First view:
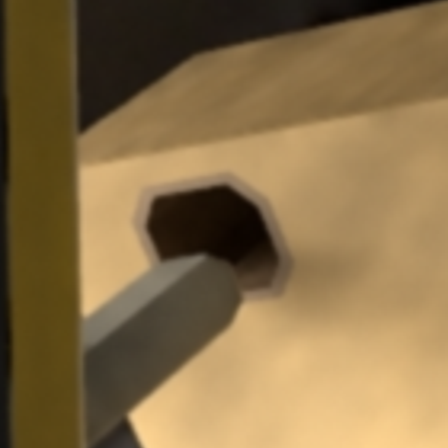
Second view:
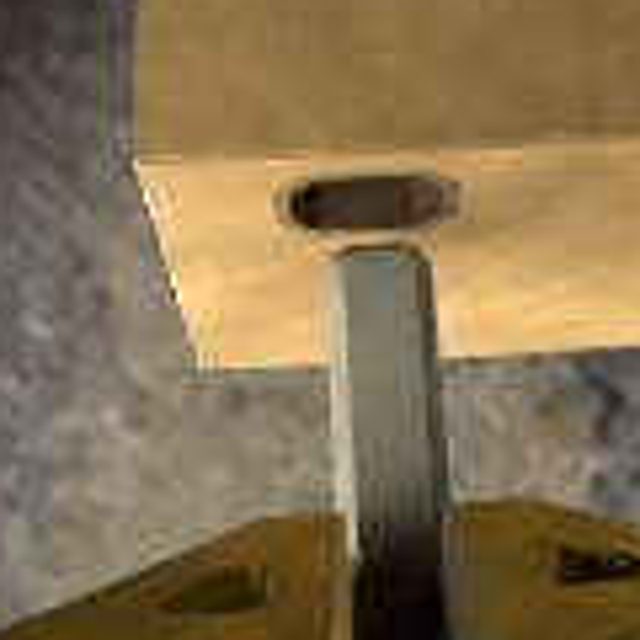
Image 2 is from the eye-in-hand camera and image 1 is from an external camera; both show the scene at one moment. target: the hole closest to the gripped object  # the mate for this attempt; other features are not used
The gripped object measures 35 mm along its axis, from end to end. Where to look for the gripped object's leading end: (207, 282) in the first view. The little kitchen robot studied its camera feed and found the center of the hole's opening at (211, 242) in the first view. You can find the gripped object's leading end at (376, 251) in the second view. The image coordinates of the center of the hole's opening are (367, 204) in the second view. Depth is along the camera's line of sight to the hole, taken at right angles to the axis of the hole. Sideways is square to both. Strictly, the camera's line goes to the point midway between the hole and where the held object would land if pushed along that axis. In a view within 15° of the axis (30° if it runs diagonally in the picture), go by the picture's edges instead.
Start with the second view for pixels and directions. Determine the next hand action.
Move the gripped object 2 mm to the near side. Then slide it straight in.
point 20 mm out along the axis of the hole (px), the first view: (41, 387)
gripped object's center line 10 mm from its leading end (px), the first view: (125, 349)
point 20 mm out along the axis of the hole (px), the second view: (381, 494)
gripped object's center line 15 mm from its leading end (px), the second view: (390, 463)
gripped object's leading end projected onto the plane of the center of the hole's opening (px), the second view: (374, 216)
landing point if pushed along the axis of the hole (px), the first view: (227, 265)
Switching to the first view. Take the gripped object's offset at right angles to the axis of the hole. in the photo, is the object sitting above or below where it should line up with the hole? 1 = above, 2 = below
2
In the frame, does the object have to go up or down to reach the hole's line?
It has to go up in the frame.
